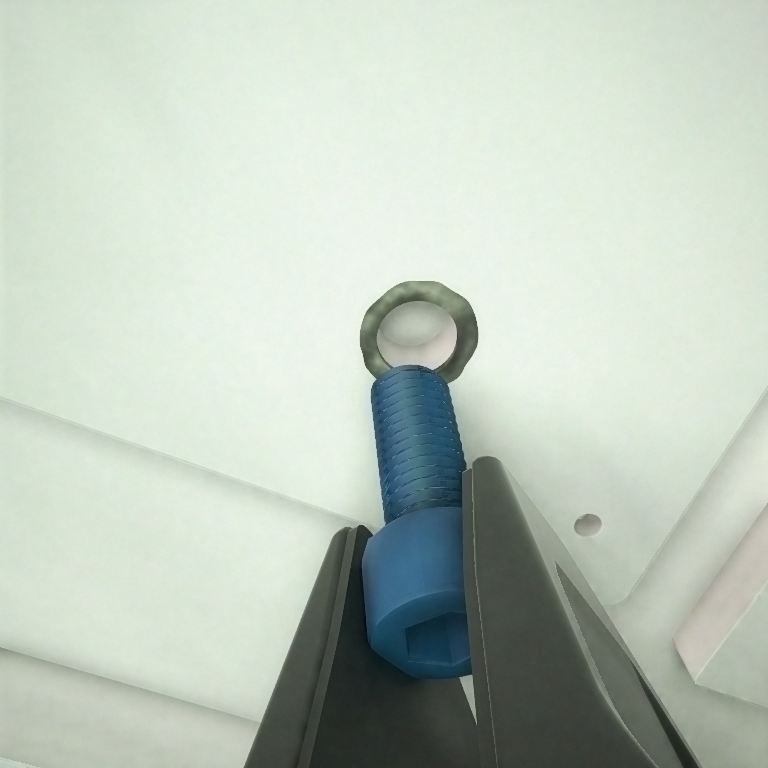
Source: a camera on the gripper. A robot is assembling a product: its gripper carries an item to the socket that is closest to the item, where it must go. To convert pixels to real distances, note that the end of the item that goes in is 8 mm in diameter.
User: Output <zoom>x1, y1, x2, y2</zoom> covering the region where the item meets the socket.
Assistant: <zoom>270, 220, 740, 690</zoom>
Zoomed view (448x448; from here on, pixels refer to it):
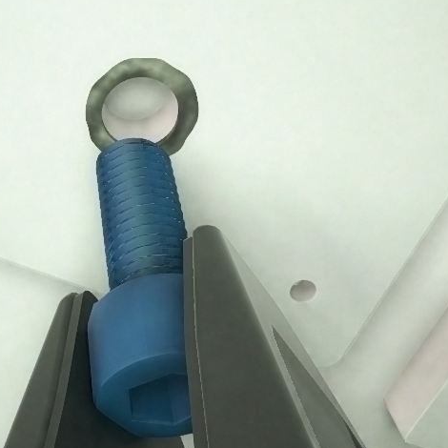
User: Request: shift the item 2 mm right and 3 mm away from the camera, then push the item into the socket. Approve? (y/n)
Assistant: No. That move goes the wrong way. Swing the item's back end 18° toward the camera, pivoting on its leading end. Move the item 2 mm right and 3 mm toward the camera. Then push it straight in.
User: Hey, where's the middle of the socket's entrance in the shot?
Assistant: x=140, y=114
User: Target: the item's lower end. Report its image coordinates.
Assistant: x=133, y=165
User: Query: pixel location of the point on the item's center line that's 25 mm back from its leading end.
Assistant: x=166, y=364
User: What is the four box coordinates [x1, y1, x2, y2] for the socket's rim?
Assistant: [102, 77, 178, 149]
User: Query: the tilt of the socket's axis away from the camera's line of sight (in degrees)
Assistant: 21°
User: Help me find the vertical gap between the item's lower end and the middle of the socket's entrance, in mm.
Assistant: 8 mm
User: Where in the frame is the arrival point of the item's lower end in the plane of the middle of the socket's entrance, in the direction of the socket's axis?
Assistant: x=128, y=138
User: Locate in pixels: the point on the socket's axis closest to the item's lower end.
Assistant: x=145, y=139
